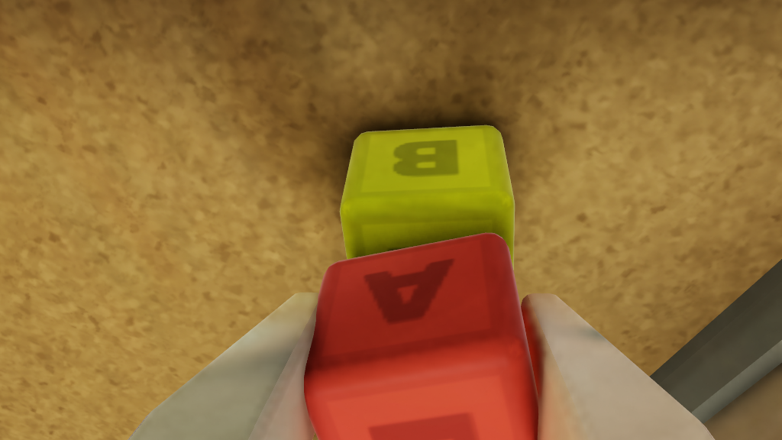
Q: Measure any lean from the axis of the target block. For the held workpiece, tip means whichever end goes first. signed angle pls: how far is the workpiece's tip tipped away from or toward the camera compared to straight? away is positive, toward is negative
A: +5°

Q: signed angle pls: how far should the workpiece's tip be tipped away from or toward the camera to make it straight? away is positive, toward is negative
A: -5°

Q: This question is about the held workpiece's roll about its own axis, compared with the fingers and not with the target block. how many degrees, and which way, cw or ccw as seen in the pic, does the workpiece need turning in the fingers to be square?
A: 13° cw

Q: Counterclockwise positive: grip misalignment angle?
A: +13°

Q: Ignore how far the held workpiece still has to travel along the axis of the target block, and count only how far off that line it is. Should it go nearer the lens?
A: Yes

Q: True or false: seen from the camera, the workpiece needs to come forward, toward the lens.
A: True

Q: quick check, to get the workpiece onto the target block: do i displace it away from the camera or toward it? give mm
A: toward the camera, 3.2 mm

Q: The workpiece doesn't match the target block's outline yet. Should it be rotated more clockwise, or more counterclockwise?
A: It should be rotated more clockwise.

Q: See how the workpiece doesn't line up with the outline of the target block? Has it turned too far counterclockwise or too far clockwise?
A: counterclockwise

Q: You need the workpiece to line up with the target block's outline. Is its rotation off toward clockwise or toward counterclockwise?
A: It's off toward counterclockwise.
